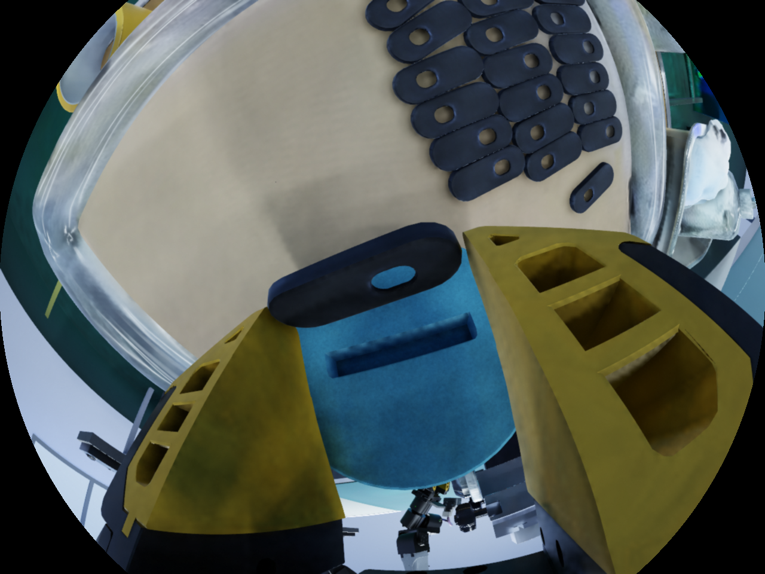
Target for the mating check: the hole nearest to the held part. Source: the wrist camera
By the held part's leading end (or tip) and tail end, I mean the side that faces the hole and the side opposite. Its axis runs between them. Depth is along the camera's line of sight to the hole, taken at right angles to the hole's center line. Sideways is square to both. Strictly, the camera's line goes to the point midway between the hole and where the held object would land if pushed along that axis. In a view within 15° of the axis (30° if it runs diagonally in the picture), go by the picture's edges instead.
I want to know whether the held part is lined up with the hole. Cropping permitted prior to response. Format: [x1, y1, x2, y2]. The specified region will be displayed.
[240, 180, 560, 500]
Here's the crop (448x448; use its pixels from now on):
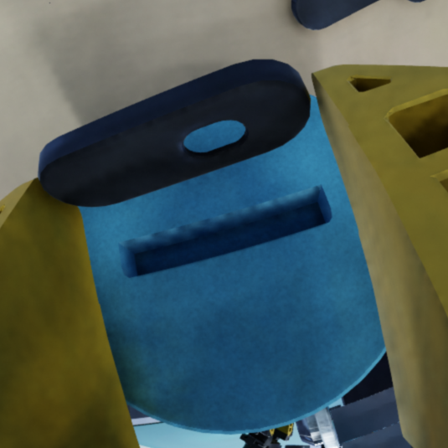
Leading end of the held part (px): (188, 172)
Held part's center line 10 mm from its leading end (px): (166, 146)
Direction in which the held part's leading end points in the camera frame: [0.35, 0.49, 0.80]
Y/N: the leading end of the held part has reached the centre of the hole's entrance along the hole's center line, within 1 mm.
No
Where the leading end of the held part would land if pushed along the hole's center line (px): (213, 220)
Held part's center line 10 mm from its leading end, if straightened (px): (175, 145)
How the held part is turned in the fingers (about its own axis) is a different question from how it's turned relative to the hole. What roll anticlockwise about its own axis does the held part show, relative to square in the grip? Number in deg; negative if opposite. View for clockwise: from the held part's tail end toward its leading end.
1
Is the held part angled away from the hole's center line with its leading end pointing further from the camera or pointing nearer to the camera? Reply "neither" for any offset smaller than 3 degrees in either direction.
Nearer
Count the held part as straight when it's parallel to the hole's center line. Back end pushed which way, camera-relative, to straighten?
Toward the camera.
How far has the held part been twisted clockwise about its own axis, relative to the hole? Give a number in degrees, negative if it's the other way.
2
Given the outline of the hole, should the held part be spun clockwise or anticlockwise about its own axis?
Anticlockwise
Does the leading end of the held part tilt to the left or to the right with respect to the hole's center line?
Right
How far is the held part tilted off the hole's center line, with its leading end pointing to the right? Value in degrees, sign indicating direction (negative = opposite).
8
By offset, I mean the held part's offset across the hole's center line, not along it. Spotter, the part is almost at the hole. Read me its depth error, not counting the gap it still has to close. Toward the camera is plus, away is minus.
-4.5 mm
